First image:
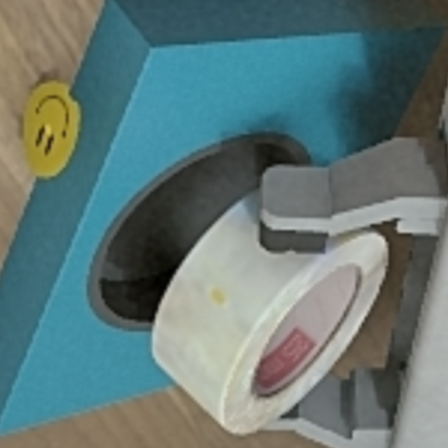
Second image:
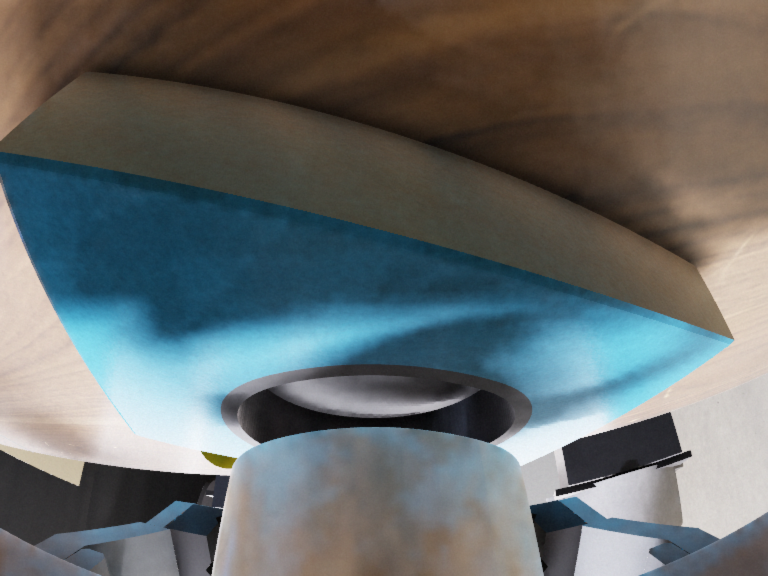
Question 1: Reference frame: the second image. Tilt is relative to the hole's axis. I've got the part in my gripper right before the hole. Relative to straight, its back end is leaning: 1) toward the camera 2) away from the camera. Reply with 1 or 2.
1
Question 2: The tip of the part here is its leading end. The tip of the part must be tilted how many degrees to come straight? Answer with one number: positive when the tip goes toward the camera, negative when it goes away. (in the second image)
+13°
